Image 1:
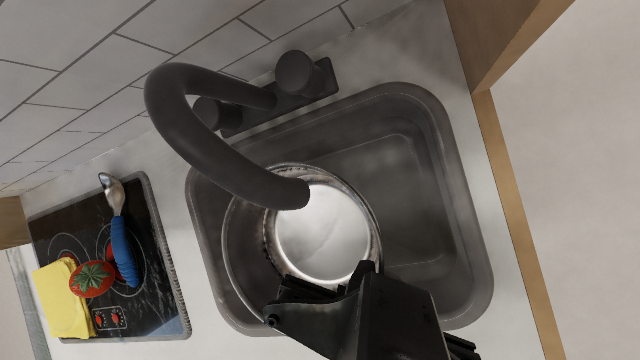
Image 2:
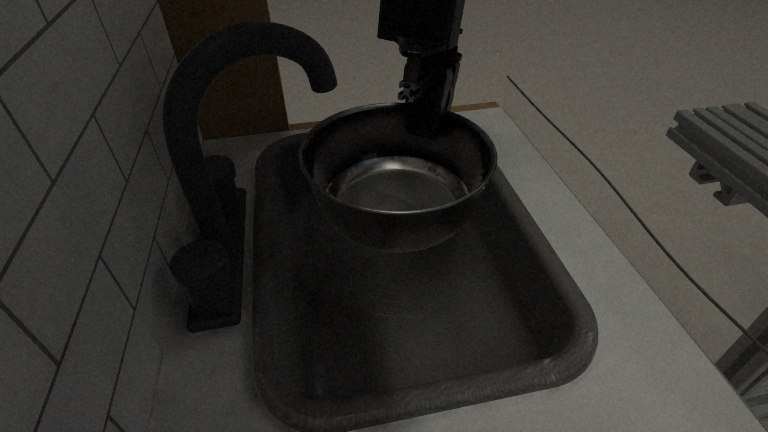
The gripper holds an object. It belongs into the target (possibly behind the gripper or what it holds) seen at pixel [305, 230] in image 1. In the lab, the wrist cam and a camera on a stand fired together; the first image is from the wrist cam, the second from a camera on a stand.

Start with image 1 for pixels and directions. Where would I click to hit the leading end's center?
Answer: [319, 233]

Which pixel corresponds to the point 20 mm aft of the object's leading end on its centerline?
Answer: [309, 241]

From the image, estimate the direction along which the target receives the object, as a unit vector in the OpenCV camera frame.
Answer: [0.38, -0.11, 0.92]

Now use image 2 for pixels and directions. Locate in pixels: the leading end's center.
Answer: [397, 207]

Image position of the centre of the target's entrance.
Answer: [394, 220]

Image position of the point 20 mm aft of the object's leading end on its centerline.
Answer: [397, 183]

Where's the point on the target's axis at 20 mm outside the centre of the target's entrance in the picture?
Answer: [394, 196]

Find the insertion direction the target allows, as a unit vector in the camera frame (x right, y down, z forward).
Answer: [0.01, 0.74, 0.67]

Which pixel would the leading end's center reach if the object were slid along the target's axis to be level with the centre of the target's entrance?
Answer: [397, 207]

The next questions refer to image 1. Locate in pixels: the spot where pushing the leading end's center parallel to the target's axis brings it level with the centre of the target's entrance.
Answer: [319, 233]

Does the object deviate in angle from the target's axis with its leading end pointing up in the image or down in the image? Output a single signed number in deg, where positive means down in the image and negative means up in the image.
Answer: 0

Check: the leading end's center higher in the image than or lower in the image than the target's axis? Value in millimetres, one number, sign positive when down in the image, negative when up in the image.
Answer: 0.8

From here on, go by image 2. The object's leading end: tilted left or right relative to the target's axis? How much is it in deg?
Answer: 0°

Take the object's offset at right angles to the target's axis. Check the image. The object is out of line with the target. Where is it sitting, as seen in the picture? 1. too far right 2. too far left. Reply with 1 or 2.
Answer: 1

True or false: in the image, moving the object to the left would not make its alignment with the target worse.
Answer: True
